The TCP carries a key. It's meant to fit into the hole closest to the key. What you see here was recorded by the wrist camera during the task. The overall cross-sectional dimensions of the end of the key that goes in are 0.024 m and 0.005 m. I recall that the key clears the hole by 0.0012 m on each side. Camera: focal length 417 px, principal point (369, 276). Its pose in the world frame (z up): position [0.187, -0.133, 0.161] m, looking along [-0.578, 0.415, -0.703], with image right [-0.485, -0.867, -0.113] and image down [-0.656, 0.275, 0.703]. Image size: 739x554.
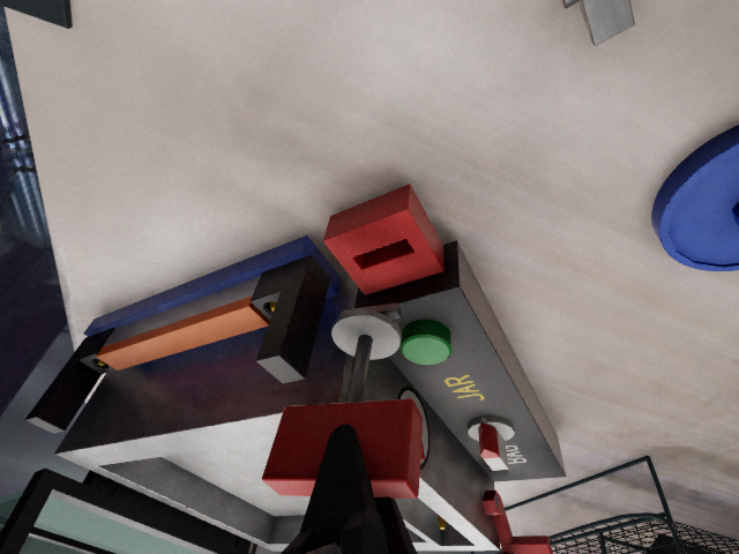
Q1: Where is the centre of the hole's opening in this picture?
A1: (382, 254)
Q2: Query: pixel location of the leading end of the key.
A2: (371, 308)
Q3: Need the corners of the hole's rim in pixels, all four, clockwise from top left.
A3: (352, 257), (406, 239), (413, 251), (361, 269)
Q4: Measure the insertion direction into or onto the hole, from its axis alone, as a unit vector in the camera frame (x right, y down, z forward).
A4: [0.11, -0.70, 0.70]
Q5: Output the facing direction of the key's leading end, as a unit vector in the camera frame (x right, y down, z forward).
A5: [0.15, -0.68, 0.72]
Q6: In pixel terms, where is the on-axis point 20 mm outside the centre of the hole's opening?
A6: (378, 287)
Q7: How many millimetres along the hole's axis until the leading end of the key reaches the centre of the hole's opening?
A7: 32 mm
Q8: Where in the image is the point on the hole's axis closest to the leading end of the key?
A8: (375, 309)
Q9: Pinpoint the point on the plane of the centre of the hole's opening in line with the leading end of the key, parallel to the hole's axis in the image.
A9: (379, 254)
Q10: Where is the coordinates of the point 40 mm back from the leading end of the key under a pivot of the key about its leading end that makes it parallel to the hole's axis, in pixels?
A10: (357, 401)
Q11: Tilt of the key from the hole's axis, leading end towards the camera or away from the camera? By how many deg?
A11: Away, 1.2°
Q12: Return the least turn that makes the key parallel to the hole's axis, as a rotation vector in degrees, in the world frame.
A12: [1, -2, 0]
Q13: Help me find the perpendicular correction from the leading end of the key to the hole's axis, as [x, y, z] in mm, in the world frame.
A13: [-1.1, -1.2, 0.0]
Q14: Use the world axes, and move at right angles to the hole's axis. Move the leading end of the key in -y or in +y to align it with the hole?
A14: -y
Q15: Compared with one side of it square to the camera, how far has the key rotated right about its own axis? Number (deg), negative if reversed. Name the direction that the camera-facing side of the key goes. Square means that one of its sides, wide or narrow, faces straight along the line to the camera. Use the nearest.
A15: -27.4
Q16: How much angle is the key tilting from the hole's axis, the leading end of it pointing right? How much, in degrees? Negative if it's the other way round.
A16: 2.0
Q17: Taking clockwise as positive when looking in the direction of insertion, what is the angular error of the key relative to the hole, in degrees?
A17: 8.7°
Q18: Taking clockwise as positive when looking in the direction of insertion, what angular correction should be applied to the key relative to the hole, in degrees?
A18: -8.7°
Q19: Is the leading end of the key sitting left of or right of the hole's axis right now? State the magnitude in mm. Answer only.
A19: Left, 2 mm
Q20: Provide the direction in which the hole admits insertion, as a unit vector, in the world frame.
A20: [0.00, 0.00, -1.00]
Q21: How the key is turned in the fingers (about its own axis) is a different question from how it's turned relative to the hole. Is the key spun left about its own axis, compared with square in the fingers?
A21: No
